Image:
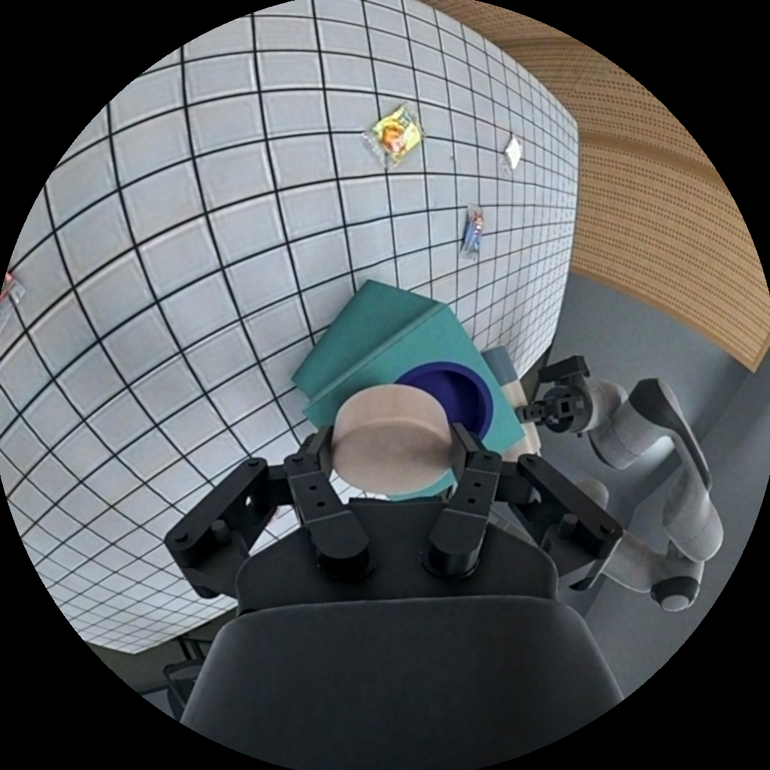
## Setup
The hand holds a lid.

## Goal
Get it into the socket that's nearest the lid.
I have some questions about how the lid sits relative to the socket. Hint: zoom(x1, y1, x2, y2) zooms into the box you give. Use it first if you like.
zoom(190, 270, 480, 560)
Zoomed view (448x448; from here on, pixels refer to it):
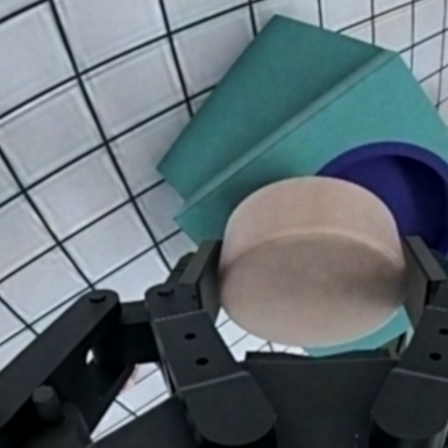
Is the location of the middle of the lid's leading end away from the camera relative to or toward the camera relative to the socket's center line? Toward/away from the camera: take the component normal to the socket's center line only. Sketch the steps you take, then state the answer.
Leading end at x=311, y=245, socket at x=383, y=229
Gap along the axis ≈ 21.0 mm
Pushed straight in, it lands at x=309, y=220
Its miss has a component of 27.1 px toward the camera
Scale that way ≈ 2.1 px/mm
Offset = 27.1 / 2.1 = 12.9 mm
So: toward
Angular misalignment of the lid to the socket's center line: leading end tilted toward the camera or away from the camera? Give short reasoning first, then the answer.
If it were straight, the lid would be seen about 30° from end-on
It's seen about 46° from end-on
Its rear end leans 46 - 30 = 16° away from the camera, so its leading end points toward the camera
So: toward
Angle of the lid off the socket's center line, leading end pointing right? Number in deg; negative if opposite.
+4
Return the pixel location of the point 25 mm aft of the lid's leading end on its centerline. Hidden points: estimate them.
x=313, y=298
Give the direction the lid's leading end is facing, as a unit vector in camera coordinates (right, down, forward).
[-0.01, -0.59, 0.80]
